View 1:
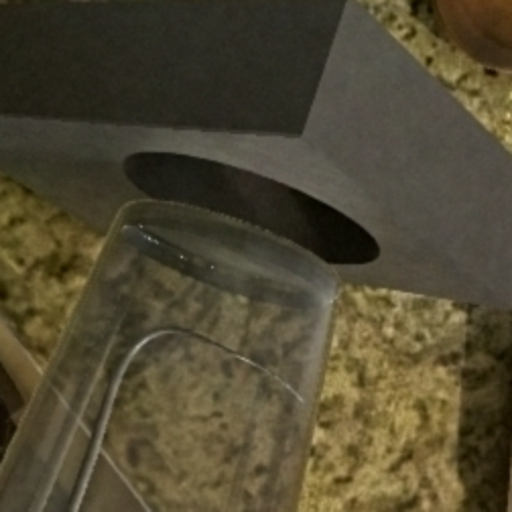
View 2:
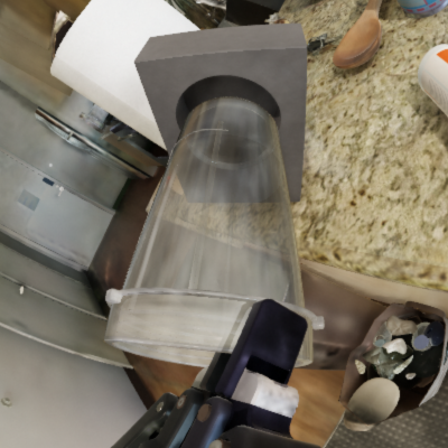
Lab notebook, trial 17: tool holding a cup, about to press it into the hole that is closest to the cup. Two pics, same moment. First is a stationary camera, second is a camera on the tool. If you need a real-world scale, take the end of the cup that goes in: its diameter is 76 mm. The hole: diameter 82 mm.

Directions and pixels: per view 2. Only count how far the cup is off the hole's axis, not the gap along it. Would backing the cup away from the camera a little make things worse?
Yes
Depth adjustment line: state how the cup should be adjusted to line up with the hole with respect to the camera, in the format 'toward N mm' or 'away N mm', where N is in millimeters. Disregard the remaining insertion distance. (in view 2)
toward 3.6 mm
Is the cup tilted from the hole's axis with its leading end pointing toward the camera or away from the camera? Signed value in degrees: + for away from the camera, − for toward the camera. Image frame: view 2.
0
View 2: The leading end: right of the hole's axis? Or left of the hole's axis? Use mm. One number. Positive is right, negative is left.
3.5
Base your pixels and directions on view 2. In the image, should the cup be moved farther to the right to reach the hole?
No
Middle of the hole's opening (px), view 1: (247, 210)
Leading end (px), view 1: (230, 243)
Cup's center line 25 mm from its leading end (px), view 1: (205, 321)
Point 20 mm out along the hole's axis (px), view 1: (226, 272)
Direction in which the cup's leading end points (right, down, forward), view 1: [0.34, -0.88, 0.34]
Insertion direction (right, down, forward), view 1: [0.36, -0.87, 0.35]
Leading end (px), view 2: (230, 133)
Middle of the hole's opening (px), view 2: (227, 120)
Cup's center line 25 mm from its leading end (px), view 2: (228, 157)
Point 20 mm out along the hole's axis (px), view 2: (225, 138)
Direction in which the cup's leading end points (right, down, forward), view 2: [0.07, -0.75, 0.66]
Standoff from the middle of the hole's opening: 10.3 mm
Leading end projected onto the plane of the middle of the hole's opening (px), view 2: (231, 124)
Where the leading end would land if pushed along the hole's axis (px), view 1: (241, 212)
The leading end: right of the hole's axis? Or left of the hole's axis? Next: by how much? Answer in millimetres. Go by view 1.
1.6 mm left
